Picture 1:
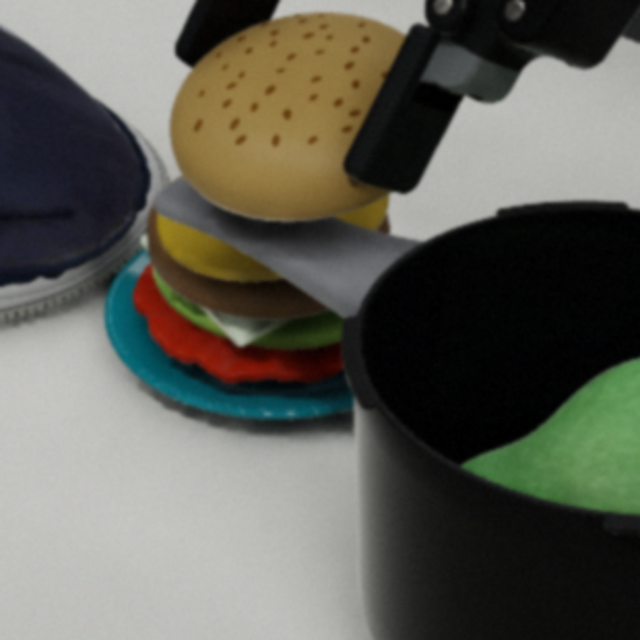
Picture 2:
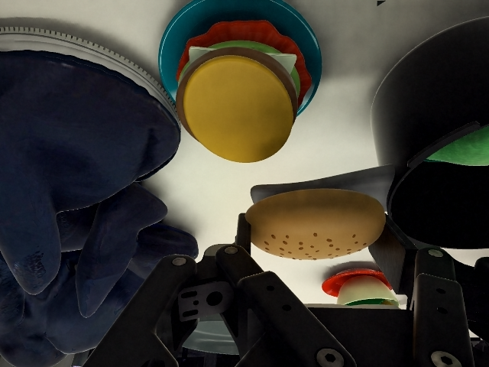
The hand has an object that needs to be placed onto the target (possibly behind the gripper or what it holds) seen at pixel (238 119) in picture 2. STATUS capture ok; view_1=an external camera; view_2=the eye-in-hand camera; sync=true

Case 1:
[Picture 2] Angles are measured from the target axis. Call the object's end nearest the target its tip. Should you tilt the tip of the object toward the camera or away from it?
away
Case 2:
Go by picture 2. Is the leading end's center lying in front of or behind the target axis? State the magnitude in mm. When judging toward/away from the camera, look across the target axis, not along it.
22.1 mm behind
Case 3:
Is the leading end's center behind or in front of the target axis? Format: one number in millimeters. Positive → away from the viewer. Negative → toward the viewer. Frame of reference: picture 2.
22.1
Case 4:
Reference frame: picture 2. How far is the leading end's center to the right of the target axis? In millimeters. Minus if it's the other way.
37.4
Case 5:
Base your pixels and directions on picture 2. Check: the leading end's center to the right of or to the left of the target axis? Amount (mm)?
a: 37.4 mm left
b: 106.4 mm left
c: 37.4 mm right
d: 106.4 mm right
c
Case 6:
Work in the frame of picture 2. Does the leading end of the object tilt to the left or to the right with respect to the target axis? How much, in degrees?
1° left
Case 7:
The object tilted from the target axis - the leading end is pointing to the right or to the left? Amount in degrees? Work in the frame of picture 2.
1° left
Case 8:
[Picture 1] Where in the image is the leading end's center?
(309, 130)
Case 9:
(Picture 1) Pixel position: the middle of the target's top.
(273, 198)
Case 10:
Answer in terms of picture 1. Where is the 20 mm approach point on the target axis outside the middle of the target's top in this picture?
(274, 137)
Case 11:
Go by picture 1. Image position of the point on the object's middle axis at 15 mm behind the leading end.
(300, 83)
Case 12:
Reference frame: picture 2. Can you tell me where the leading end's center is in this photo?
(311, 214)
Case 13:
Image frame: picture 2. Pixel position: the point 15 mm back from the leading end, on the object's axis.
(313, 243)
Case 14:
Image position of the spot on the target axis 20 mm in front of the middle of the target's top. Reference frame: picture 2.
(236, 145)
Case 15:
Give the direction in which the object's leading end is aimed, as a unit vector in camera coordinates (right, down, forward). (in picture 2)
[0.01, -0.90, 0.43]
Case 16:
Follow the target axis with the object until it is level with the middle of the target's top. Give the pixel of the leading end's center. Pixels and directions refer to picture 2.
(304, 146)
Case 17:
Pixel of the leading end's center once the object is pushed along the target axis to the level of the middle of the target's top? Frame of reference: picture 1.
(305, 287)
